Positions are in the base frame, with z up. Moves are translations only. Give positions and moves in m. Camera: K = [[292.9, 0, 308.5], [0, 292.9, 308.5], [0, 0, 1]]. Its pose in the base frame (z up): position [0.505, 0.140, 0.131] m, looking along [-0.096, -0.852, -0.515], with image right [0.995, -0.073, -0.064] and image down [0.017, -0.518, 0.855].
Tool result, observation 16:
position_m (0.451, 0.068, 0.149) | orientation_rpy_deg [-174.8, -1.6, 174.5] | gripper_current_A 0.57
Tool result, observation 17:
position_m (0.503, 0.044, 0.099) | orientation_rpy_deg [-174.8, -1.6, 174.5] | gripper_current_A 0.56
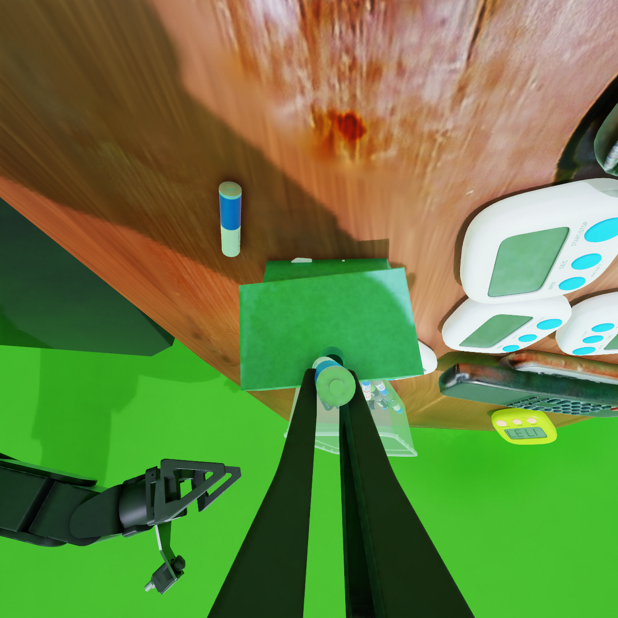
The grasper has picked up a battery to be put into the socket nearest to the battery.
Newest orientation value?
[-174.8, -1.6, 174.5]
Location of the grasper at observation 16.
(0.451, 0.068, 0.149)
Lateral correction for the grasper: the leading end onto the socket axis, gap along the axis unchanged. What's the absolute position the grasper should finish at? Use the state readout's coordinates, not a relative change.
(0.506, 0.045, 0.095)
